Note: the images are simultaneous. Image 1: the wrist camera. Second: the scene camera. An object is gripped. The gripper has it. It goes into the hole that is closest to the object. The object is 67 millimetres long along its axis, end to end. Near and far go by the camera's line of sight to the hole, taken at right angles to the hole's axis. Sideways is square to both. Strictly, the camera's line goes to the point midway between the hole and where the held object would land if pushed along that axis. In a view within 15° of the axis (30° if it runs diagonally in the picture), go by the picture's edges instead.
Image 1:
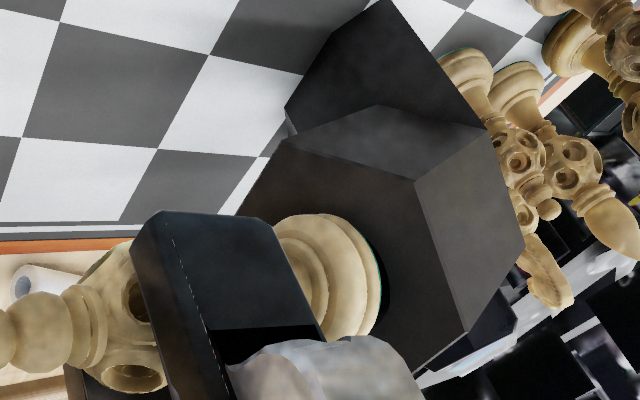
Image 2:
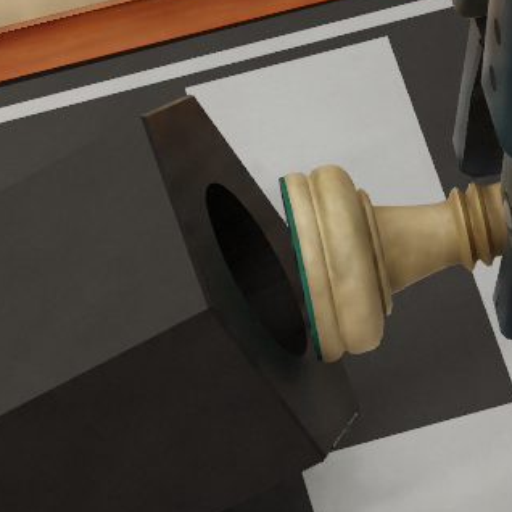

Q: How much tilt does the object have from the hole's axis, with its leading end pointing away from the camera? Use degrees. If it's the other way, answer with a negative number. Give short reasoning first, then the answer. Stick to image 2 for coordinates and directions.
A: If it were straight, the object would be seen about 77° from end-on
It's seen about 90° from end-on
Its tail end leans 90 - 77 = 13° away from the camera, so its leading end points toward the camera
Answer: -13
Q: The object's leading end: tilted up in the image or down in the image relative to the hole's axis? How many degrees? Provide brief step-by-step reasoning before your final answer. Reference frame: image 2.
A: Leading end at [296, 271]
20 mm back along its center line: [431, 239]
If it were straight, that would be at [418, 208]
The difference has a component of 34.4 px down in the image
At about 7.02 px/mm, that's 34.4 / 7.02 = 4.9 mm
Its tail end leans asin(4.9 / 20) = 14° that way, so its leading end points up in the image
Answer: up, 14°
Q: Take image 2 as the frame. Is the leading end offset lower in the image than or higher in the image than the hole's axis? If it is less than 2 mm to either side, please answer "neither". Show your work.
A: Leading end at [296, 271], hole at [257, 268]
Gap along the axis ≈ 5.7 mm
Pushed straight in, it lands at [262, 288]
Its miss has a component of 20.8 px down in the image
Scale that way ≈ 6.92 px/mm
Offset = 20.8 / 6.92 = 3.0 mm
Answer: lower
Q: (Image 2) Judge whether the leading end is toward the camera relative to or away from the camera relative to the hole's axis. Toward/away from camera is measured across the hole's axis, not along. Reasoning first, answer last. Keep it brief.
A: Image 2: leading end at [296, 271], hole at [257, 268]
Image 1: leading end at [329, 280], hole at [330, 275]
Let g be the gap along the axis, d the offset away from image 2's camera, and s the offset downward in image 2
s ≈ 3.0 mm
In image 2 it looks 4.8 mm out along the axis: 0.97 g + 0.25 d = 4.8
In image 1 it looks 0.6 mm across the axis (down is positive): -0.83 d - 0.56 s = 0.6
Solving: g = 5.7 mm, d = -2.7 mm
Answer: toward
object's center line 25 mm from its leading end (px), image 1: [234, 296]
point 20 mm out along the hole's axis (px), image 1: [275, 319]
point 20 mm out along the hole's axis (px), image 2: [376, 206]
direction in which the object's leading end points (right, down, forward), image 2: [-0.97, 0.23, 0.00]
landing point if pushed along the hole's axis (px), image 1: [343, 269]
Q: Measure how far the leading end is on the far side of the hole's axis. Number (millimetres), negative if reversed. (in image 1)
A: -4.1
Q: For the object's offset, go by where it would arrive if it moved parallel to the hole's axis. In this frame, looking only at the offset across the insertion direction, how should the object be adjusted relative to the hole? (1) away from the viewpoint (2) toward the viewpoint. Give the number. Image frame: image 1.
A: 1
